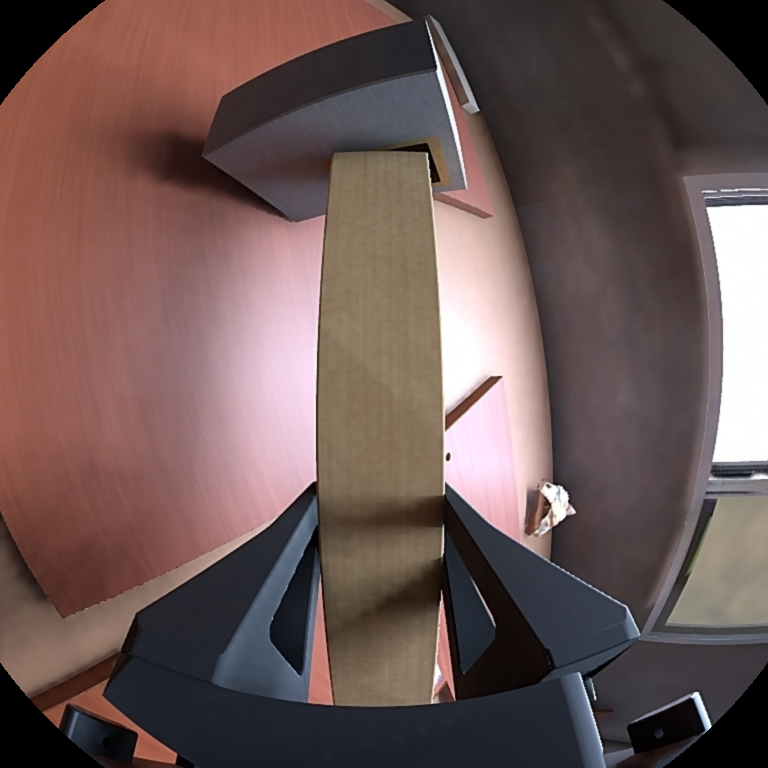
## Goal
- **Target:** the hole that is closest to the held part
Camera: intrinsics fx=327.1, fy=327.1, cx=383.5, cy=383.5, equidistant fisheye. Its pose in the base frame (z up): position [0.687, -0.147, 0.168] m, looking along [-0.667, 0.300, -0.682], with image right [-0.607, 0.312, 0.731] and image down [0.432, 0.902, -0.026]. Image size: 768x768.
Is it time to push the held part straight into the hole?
No. Swing the held part's tail end 5.8° away from the viewer, pivoting on its leading end. Twist it 19.5° anticlockwise, as seen from its tail end. Move the held part 4.2 mm to the right and 4.6 mm away from the viewer. Then guide it straight in.
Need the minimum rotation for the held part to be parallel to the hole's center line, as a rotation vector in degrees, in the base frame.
[-3, 1, 5]
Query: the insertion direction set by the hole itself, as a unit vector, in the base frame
[-0.43, -0.90, 0.00]
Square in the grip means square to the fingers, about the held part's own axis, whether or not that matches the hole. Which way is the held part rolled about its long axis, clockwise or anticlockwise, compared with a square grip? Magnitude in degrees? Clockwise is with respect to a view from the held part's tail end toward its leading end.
anticlockwise, 0.9°
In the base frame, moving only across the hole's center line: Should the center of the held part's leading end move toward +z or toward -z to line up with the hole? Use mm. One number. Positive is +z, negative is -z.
+0.1
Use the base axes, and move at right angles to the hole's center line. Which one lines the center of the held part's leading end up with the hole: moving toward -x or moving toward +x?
-x
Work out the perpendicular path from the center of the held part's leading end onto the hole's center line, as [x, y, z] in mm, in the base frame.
[-5.6, 2.7, 0.1]
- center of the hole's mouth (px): (389, 171)
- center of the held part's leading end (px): (379, 171)
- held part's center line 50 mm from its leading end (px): (379, 269)
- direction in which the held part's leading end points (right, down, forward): [-0.01, -0.99, 0.12]
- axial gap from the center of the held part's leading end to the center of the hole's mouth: 3.6 mm
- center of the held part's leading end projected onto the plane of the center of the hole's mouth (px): (379, 165)
